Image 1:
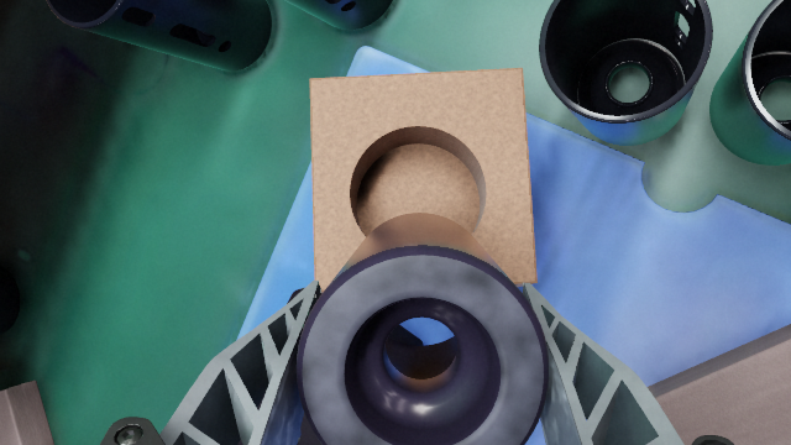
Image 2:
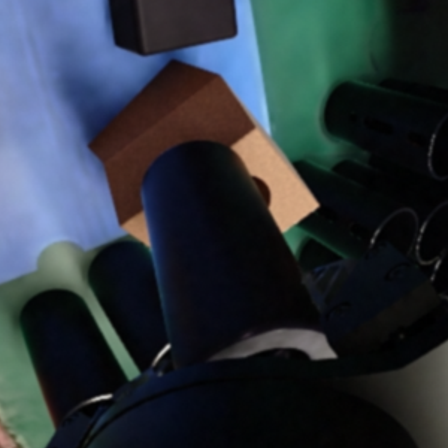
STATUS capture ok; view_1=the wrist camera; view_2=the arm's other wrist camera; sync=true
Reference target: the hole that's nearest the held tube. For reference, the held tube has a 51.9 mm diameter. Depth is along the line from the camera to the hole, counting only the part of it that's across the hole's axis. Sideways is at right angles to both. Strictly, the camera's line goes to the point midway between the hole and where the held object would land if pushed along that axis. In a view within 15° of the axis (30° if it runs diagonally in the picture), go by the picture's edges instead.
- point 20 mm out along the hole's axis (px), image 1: x=417, y=182
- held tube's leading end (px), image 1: x=419, y=282
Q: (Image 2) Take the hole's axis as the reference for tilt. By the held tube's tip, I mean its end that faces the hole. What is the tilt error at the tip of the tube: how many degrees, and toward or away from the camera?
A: 11° away from the camera
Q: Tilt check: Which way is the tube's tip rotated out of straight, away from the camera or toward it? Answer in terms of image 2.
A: The tip is rotated 11° away from the camera.
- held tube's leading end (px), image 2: x=195, y=187
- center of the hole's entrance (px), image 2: x=225, y=211
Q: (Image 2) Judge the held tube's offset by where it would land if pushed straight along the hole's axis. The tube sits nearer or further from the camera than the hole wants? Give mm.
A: Nearer, 33.8 mm.
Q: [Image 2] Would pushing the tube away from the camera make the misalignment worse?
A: No
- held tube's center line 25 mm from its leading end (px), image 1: x=420, y=295
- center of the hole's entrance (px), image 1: x=417, y=192
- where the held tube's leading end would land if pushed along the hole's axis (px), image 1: x=419, y=283
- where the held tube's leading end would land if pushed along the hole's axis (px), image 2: x=191, y=179
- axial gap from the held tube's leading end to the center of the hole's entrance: 5.5 mm
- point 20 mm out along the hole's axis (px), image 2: x=239, y=239
